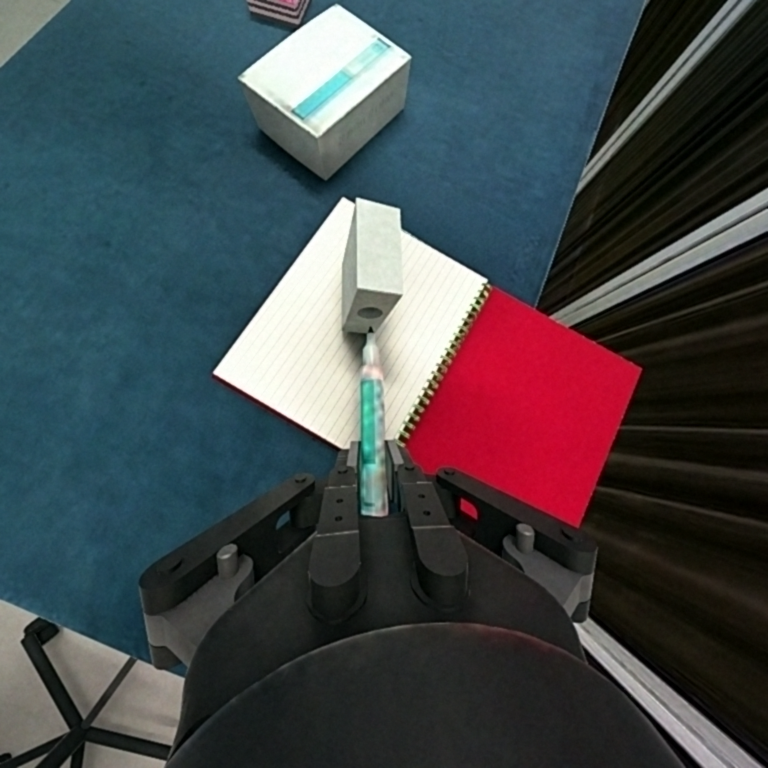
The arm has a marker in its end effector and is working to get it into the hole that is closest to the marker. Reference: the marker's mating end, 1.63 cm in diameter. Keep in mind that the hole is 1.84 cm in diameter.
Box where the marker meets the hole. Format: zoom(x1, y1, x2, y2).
zoom(290, 250, 430, 390)
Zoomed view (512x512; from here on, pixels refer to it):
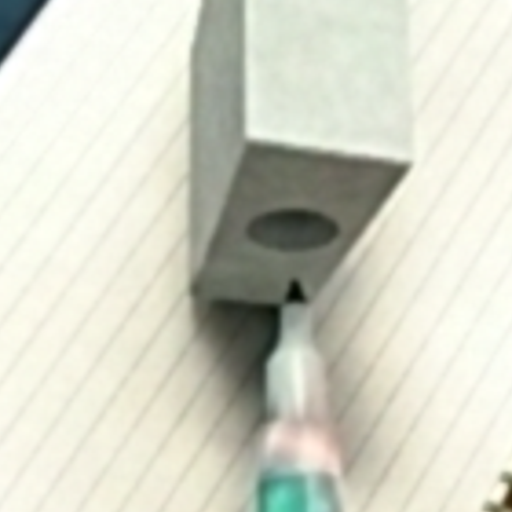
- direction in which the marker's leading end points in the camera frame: [-0.03, -0.98, 0.21]
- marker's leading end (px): (295, 281)
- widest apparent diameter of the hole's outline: 93 px
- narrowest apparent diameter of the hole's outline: 42 px

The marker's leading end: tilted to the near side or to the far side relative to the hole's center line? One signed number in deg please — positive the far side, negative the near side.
3
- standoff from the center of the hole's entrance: 7 mm

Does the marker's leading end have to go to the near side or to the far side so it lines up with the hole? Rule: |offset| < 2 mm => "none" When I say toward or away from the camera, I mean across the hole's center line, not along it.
near side

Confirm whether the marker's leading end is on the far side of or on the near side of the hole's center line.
far side
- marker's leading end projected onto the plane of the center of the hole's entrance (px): (294, 249)
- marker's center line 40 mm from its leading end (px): (299, 470)
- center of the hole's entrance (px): (292, 231)
